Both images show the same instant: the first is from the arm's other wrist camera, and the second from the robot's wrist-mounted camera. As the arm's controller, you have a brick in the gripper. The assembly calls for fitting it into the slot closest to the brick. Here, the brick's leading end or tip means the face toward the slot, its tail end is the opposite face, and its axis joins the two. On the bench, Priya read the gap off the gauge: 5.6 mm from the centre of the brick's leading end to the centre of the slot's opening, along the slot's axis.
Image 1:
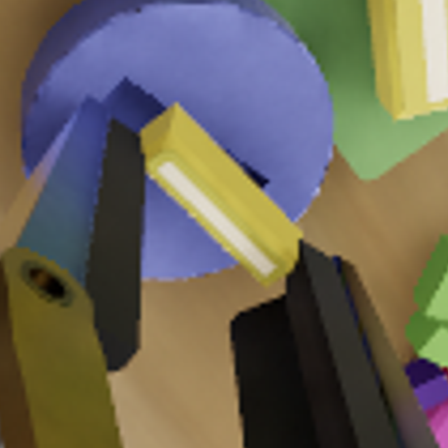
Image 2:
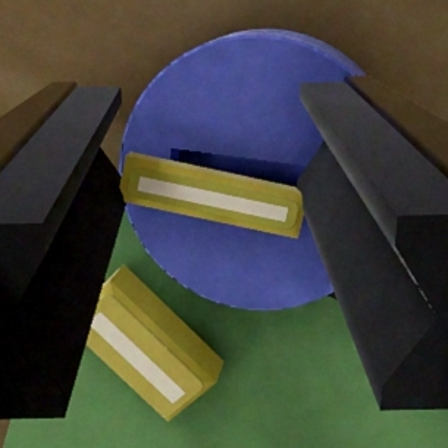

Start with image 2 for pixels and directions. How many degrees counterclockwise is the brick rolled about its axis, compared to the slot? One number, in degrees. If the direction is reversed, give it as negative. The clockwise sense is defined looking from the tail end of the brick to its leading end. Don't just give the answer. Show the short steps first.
Across its leading end, its midline runs from (126, 172) to (296, 209)
Matched to the slot, that would run from (125, 182) to (297, 199)
So it's rolled about 6° clockwise
Answer: -6

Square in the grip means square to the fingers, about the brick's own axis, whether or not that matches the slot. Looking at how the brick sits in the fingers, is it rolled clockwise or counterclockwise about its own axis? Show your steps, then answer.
Across its leading end, its midline runs from (126, 172) to (296, 209)
Square in the fingers, that would run from (125, 192) to (298, 189)
So it's rolled about 13° clockwise
Answer: Clockwise

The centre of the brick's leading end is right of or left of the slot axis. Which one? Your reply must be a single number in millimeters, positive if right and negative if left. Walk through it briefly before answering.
Leading end at (212, 191), slot at (254, 182)
Gap along the axis ≈ 5.6 mm
Pushed straight in, it lands at (217, 183)
Its miss has a component of 36.3 px left
Scale that way ≈ 5.18 px/mm
Offset = 36.3 / 5.18 = 7.0 mm
Answer: -7.0

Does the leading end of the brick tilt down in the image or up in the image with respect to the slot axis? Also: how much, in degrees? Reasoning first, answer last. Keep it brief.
Leading end at (212, 191)
10 mm back along its center line: (213, 197)
If it were straight, that would be at (200, 206)
The difference has a component of 9.0 px up in the image
At about 5.6 px/mm, that's 9.0 / 5.6 = 1.6 mm
Its tail end leans asin(1.6 / 10) = 9° that way, so its leading end points down in the image
Answer: 9° down

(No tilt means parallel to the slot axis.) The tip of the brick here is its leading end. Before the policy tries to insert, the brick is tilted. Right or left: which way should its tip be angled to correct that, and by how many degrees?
Right, 12 degrees

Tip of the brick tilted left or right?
Left
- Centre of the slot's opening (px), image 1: (182, 150)
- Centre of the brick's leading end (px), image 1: (223, 182)
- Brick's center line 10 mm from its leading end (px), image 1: (219, 214)
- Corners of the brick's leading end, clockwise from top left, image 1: (141, 129), (176, 102), (302, 232), (267, 256)
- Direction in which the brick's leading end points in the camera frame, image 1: [0.06, -0.35, 0.93]
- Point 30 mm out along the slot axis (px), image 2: (225, 233)
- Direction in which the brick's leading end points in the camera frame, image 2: [-0.02, -0.21, 0.98]
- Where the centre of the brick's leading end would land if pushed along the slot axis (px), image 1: (216, 166)

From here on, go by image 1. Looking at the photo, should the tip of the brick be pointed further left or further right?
It should be pointed further left.

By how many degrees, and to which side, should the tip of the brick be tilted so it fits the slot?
15° to the left
